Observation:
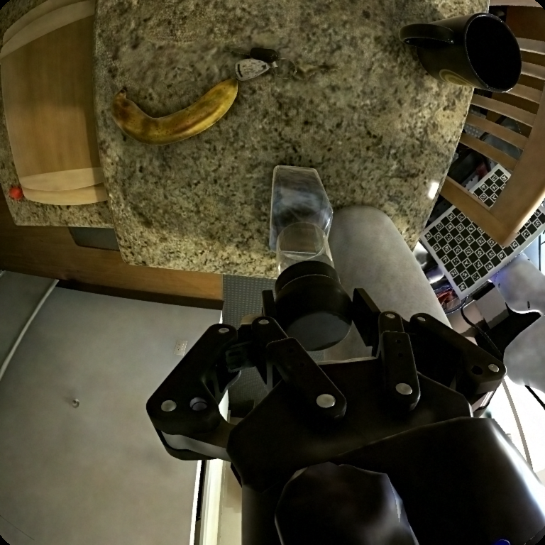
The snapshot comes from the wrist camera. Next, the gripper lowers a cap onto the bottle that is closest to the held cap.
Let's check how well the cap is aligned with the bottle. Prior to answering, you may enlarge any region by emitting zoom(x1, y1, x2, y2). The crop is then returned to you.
zoom(230, 220, 370, 360)
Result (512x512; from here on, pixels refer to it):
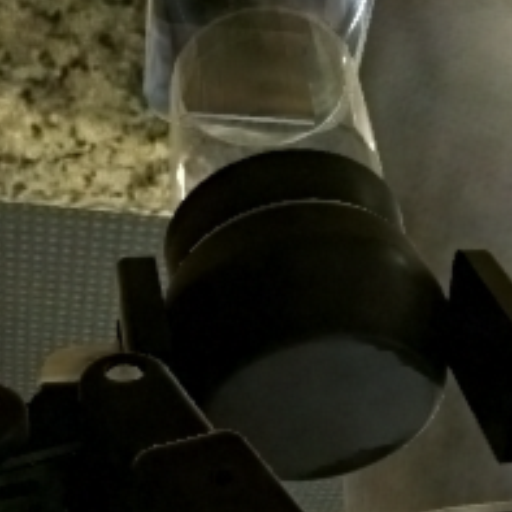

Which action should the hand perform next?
Tilt the cap's rear end 4° left, pivoting on its leading end. Move the cap 2 mm closer to the camera. Then guide it straight on.

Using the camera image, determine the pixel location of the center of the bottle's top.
[278, 198]

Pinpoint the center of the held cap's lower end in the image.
[284, 244]

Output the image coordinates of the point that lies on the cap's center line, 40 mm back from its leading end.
[316, 404]

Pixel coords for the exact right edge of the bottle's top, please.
[382, 186]

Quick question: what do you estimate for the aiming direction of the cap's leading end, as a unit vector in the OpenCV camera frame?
[-0.04, -0.63, 0.77]

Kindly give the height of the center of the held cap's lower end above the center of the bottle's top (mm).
11 mm

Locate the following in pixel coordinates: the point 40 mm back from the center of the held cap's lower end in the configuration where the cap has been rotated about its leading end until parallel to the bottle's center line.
[302, 409]

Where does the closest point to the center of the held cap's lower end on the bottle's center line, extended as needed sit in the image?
[282, 236]

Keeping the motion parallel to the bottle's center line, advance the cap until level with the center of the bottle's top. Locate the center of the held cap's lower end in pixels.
[279, 206]
